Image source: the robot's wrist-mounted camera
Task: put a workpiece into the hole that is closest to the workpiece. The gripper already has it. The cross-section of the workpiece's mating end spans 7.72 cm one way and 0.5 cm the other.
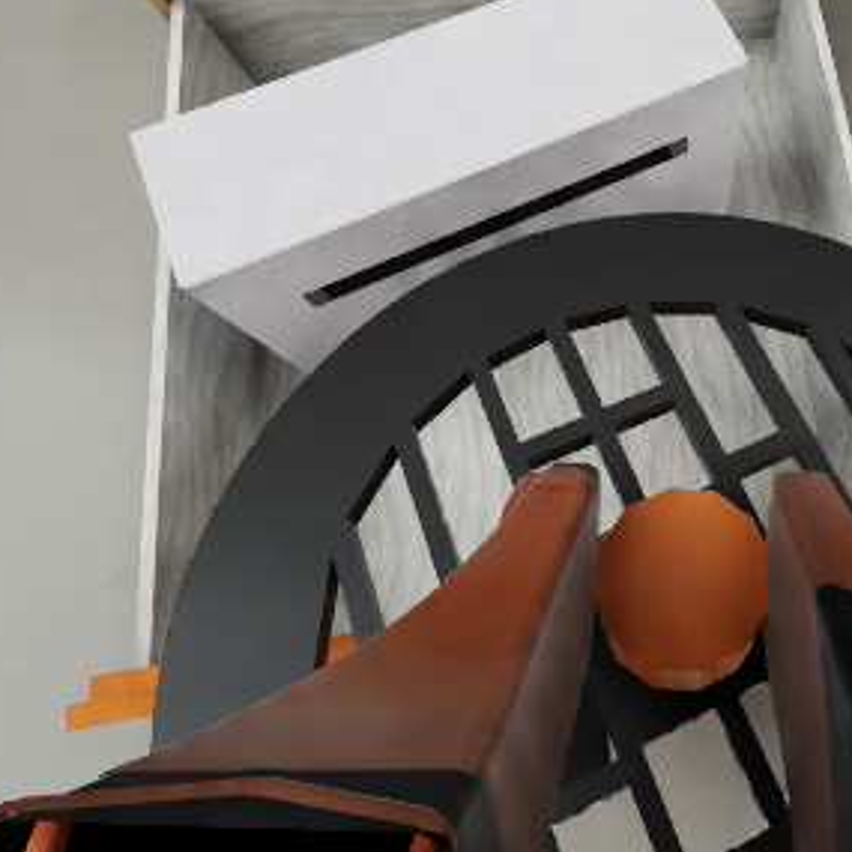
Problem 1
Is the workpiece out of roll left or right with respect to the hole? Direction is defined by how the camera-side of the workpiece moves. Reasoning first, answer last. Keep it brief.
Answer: Across its leading end, its midline runs from (441, 272) to (590, 220)
Matched to the hole, that would run from (443, 276) to (589, 216)
So it's rolled about 5° right
So: Right
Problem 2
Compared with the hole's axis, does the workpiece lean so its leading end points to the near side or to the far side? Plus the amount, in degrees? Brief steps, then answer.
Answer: If it were straight, the workpiece would be seen about 65° from end-on
It's seen about 54° from end-on
Its tail end leans 65 - 54 = 11° to the near side, so its leading end points to the far side
So: 11 degrees to the far side
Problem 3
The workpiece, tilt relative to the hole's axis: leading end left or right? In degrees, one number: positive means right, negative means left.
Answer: 1
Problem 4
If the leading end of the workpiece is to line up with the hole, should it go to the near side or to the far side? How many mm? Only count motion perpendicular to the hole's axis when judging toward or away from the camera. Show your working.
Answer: Leading end at (517, 246), hole at (507, 219)
Gap along the axis ≈ 14.5 mm
Pushed straight in, it lands at (489, 185)
Its miss has a component of 38.3 px to the near side
Scale that way ≈ 2.36 px/mm
Offset = 38.3 / 2.36 = 16.2 mm
So: 16.2 mm to the far side
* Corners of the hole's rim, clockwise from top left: (319, 288), (673, 142), (673, 158), (332, 300)
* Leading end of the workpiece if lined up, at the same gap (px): (533, 275)
